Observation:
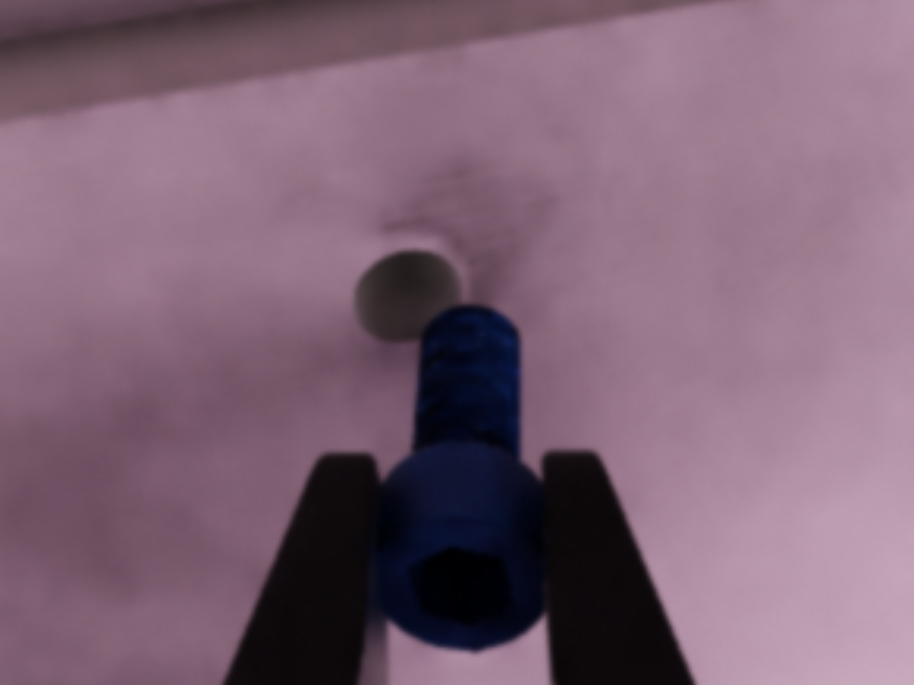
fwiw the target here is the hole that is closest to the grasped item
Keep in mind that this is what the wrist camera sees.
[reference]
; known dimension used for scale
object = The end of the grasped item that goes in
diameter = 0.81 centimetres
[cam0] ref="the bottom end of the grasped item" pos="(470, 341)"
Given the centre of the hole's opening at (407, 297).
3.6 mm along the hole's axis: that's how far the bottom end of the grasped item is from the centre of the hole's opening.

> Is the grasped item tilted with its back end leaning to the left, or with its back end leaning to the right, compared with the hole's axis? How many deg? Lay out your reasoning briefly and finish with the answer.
Leading end at (470, 341)
20 mm back along its center line: (463, 507)
If it were straight, that would be at (536, 503)
The difference has a component of 68.9 px to the left
At about 13.76 px/mm, that's 68.9 / 13.76 = 5.0 mm
Its back end leans asin(5.0 / 20) = 14° that way, so its leading end points to the right
Answer: Left, 14°
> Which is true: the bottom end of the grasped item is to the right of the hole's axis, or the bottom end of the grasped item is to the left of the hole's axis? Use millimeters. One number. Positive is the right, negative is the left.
3.5
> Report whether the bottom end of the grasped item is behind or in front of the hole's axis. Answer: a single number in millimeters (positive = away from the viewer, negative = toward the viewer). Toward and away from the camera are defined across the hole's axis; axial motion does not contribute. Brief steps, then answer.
Leading end at (470, 341), hole at (407, 297)
Gap along the axis ≈ 3.6 mm
Pushed straight in, it lands at (460, 316)
Its miss has a component of 36.5 px away from the viewer
Scale that way ≈ 9.61 px/mm
Offset = 36.5 / 9.61 = 3.8 mm
Answer: 3.8
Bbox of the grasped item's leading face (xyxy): [420, 300, 520, 381]
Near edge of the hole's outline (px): (391, 255)
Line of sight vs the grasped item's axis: 37°
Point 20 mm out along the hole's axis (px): (465, 451)
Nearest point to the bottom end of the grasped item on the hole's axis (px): (417, 322)
